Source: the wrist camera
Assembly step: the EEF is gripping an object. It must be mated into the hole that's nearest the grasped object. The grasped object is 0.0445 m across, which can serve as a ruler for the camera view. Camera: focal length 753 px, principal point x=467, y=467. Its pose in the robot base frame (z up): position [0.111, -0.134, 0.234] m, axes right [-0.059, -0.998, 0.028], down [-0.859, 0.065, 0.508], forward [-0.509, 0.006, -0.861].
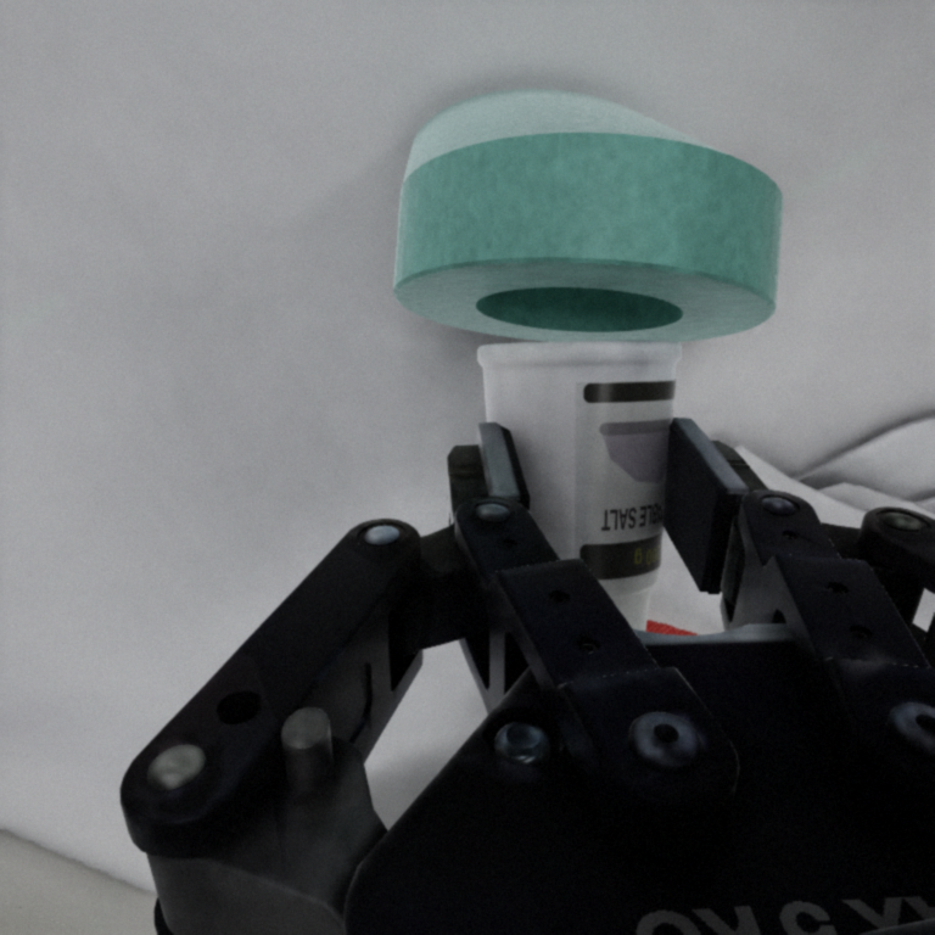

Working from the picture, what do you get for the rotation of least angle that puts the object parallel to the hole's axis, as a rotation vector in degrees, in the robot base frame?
[-1, 8, -4]
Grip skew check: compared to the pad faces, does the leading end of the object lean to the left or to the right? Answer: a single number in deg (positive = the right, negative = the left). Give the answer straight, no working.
+1
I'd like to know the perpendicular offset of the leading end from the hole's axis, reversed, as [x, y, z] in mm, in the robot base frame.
[0.1, 0.6, 0.1]
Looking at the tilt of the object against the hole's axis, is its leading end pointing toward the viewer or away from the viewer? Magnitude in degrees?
Toward, 9 deg
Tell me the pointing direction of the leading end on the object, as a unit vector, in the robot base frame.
[0.93, -0.06, -0.37]
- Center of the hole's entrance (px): x=577, y=312
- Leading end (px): x=577, y=341
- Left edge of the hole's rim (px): x=475, y=307
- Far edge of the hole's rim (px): x=576, y=331
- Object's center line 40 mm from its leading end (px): x=574, y=519
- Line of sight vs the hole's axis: 78 deg
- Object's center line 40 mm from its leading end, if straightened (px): x=564, y=522
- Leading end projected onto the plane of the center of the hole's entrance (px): x=580, y=312
